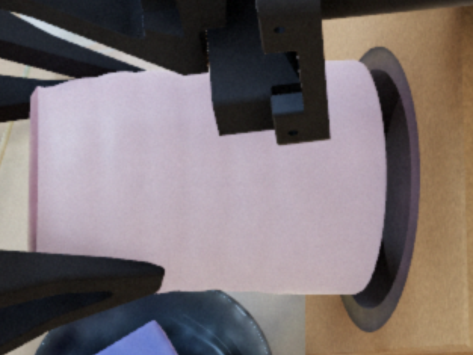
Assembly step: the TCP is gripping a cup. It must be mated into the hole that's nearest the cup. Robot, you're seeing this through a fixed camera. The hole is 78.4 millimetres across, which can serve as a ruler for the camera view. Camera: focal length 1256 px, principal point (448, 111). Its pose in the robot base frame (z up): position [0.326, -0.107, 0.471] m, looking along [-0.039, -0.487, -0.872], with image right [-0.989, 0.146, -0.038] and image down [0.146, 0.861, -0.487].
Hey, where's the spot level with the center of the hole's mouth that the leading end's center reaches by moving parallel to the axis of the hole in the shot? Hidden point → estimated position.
(361, 176)

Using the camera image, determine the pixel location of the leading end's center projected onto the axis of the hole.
(362, 187)

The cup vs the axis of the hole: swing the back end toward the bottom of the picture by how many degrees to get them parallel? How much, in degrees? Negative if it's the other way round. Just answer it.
-2

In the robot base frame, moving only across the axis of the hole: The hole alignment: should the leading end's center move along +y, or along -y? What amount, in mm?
7.3 mm +y

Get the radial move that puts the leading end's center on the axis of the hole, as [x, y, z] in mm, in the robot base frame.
[-2.3, 7.3, 5.6]

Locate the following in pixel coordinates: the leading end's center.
(354, 176)

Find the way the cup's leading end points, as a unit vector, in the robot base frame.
[-0.94, -0.01, -0.33]

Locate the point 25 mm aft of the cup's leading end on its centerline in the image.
(280, 176)

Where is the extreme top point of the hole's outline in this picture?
(374, 69)

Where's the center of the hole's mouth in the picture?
(369, 188)

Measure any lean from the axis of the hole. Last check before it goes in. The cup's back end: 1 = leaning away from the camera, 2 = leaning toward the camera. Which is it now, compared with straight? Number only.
1

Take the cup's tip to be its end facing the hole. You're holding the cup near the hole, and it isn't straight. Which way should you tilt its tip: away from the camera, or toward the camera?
away

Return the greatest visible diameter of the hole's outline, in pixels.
240

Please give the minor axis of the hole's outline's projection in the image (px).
76

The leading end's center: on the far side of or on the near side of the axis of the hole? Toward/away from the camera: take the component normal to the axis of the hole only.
Far side

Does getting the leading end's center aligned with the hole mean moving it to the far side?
No

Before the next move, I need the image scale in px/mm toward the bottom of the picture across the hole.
3.1

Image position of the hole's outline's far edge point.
(334, 186)

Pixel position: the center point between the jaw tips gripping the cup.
(155, 177)

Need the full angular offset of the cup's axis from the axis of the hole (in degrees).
4
